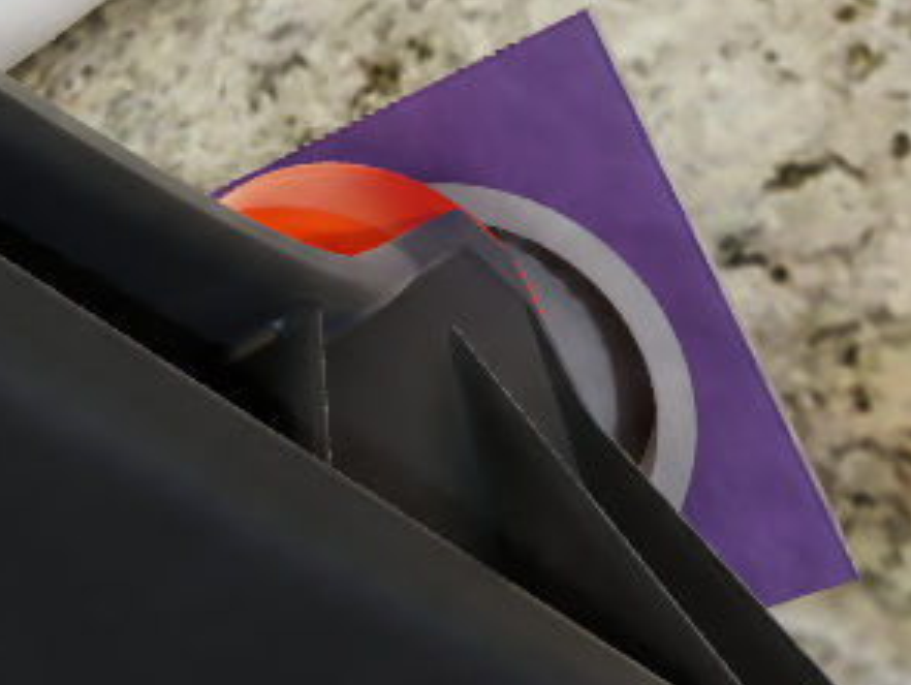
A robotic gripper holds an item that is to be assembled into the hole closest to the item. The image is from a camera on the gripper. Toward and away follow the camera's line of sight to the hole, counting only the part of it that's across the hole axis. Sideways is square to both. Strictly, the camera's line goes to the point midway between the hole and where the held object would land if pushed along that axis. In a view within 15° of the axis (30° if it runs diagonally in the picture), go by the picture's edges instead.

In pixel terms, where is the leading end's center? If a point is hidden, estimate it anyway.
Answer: [347, 362]
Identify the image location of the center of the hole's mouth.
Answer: [447, 419]
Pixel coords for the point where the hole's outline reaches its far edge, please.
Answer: [357, 576]
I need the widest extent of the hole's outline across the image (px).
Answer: 414 px
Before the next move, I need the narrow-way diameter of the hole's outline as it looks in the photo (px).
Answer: 377 px
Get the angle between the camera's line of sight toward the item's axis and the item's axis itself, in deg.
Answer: 29°
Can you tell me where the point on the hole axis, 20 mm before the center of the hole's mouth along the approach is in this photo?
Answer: [421, 481]
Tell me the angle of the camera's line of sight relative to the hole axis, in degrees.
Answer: 24°
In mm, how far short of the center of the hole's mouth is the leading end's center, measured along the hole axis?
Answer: 4.9 mm
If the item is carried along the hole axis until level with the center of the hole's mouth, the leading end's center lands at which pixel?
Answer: [355, 351]
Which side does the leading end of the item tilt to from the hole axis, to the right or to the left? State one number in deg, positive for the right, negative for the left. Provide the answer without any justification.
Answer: 1
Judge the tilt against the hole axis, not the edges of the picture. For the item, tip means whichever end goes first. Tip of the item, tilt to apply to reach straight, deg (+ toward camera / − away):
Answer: -4°
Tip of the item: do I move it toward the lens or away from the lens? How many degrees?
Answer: Away from the lens, 4°
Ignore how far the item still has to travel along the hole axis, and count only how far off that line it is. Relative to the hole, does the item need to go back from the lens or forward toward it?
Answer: Back from the lens, 2.0 mm.
